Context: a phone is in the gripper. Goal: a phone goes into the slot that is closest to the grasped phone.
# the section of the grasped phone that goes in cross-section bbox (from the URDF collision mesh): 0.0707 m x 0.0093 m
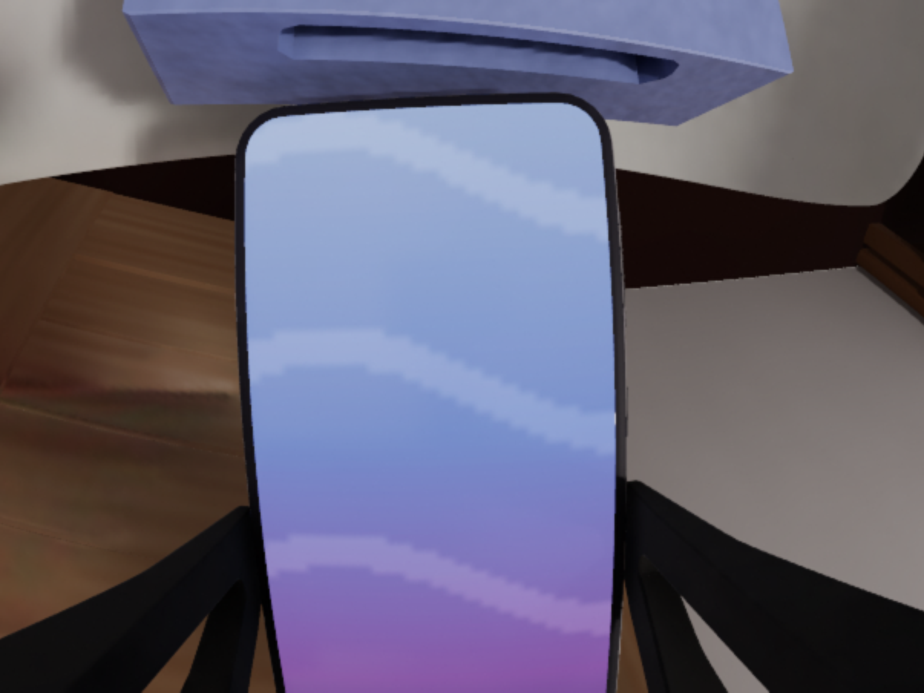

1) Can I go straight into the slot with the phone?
Not yet. Turn the phone 15.2° clockwise, as seen from its back end. Move the phone 13.6 mm to the right and 6.9 mm toward the viewer. Then slide it straight in.
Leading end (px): (421, 98)
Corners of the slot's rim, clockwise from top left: (277, 24), (688, 62), (650, 85), (277, 59)
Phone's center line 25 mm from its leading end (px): (425, 232)
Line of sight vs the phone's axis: 71.1°
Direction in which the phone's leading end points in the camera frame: [-0.04, -1.00, 0.08]
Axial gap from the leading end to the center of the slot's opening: 5.5 mm
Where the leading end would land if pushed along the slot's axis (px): (420, 71)
